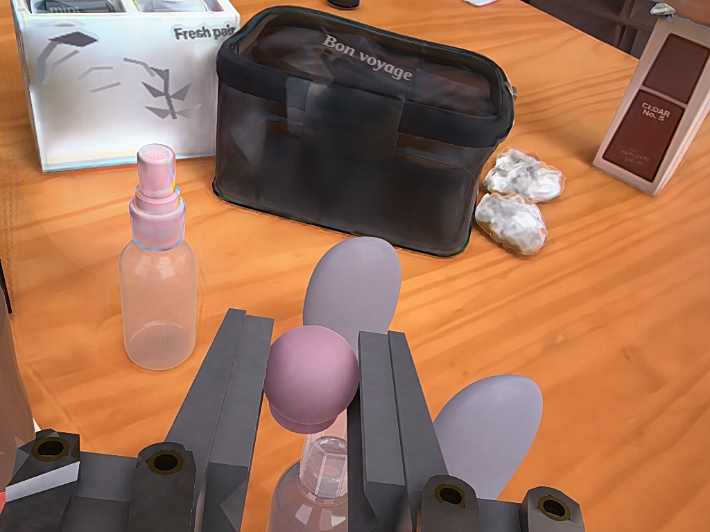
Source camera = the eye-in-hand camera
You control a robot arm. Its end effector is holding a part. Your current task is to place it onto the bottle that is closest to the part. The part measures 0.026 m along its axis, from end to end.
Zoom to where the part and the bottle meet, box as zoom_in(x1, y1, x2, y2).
zoom_in(170, 250, 430, 510)
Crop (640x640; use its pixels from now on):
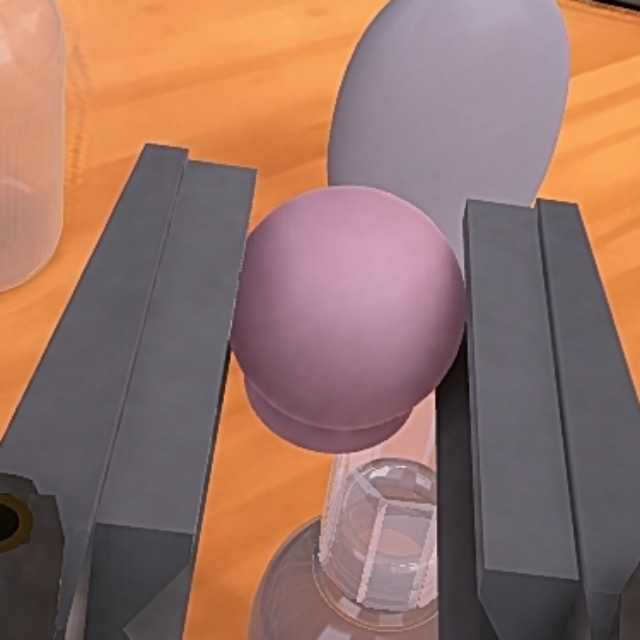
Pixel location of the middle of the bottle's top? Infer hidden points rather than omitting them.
[413, 447]
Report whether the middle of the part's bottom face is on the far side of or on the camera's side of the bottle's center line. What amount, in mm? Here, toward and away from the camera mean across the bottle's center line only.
Camera's side, 4 mm
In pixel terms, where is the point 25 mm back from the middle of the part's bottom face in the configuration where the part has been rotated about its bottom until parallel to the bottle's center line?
[359, 227]
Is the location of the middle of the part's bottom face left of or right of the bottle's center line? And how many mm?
Left, 11 mm
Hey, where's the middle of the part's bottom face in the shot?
[330, 381]
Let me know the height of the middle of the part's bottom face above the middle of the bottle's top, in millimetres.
14 mm
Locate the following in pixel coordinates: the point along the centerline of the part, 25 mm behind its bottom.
[361, 229]
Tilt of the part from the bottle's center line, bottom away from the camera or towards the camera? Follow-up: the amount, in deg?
Away, 0.5°
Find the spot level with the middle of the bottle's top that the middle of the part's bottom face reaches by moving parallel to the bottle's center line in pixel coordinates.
[317, 453]
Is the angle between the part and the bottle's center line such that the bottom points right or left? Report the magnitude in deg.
Left, 0.5°
